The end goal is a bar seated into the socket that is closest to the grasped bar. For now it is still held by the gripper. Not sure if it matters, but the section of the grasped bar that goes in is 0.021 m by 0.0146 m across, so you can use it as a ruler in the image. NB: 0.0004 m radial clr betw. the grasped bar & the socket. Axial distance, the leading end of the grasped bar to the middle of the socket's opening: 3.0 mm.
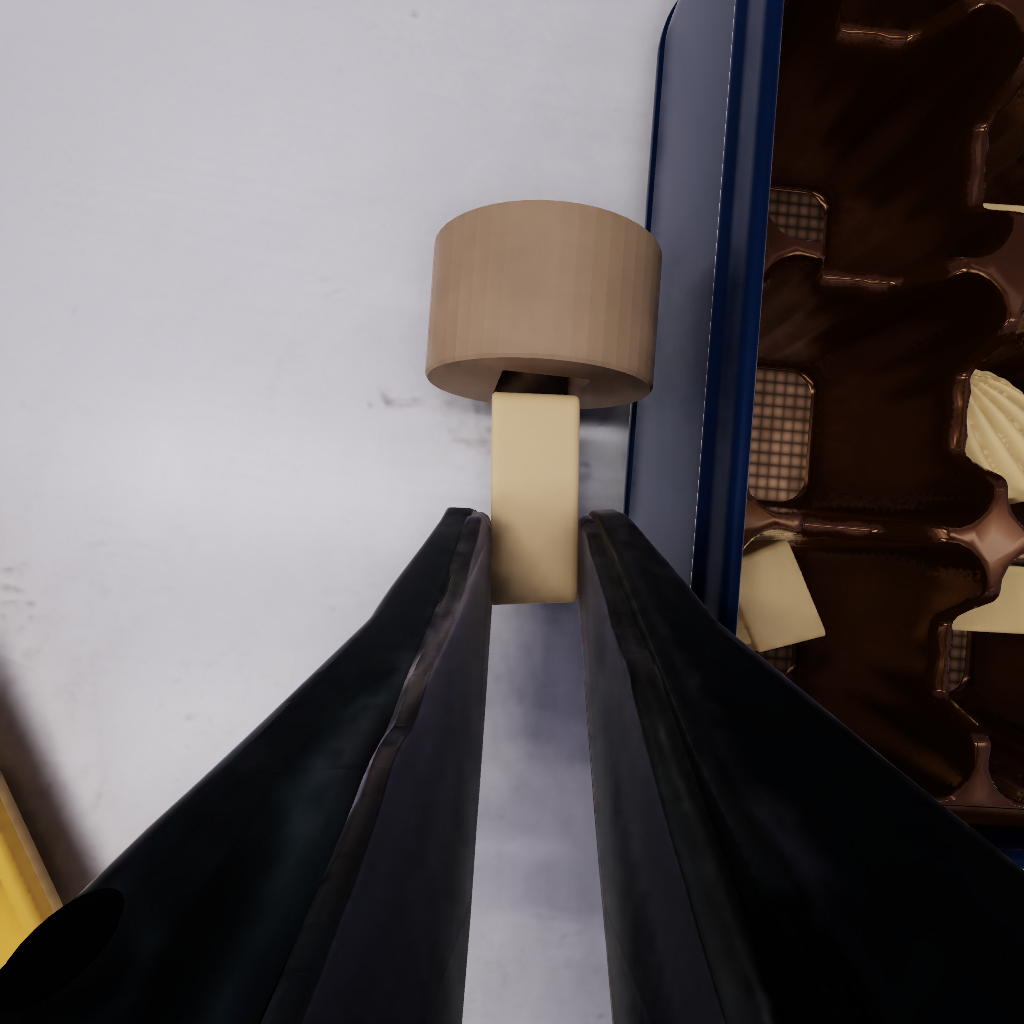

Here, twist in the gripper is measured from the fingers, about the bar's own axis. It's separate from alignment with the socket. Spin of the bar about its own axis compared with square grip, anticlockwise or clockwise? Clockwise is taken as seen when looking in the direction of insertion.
anticlockwise
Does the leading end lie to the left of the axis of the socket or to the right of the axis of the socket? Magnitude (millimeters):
0 mm
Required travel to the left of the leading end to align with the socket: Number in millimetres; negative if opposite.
0
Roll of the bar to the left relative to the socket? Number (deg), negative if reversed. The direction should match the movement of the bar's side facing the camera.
10
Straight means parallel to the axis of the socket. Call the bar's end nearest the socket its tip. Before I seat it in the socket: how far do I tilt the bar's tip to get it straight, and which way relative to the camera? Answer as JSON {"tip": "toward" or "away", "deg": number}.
{"tip": "away", "deg": 2}
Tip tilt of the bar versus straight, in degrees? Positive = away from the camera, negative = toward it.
-2°
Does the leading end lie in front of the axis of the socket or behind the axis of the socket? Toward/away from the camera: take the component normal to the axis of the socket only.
in front
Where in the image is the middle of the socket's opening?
(537,387)
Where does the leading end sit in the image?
(537,399)
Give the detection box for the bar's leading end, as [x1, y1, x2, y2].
[493, 390, 579, 408]
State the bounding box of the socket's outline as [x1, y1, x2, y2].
[492, 370, 589, 400]
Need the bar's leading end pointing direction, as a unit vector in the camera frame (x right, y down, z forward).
[0.00, -1.00, -0.03]
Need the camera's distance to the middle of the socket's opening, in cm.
11.2 cm
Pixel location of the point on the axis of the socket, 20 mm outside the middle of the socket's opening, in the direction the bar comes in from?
(530,494)
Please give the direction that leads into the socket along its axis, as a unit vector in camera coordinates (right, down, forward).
[0.07, -1.00, 0.01]
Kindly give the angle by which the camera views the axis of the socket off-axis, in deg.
78
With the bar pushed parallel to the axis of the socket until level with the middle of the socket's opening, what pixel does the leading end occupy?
(538,383)
